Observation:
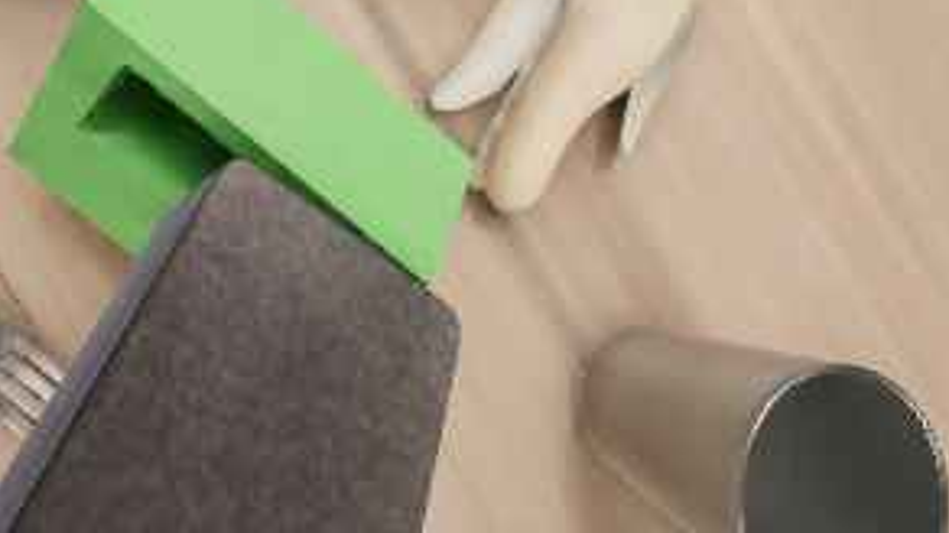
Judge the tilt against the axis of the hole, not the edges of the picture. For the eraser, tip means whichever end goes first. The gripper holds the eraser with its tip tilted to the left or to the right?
The tip is tilted to the left.

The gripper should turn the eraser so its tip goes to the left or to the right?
So the tip goes to the right.

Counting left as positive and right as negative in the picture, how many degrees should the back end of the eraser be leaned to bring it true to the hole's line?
4.1°

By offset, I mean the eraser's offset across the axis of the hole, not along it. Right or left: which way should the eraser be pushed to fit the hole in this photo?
It should be pushed to the left.

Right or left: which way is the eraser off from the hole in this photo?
It's off to the right.

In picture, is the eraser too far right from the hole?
Yes

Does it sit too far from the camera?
No.

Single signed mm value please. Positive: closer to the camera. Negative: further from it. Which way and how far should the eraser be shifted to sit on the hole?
-8.3
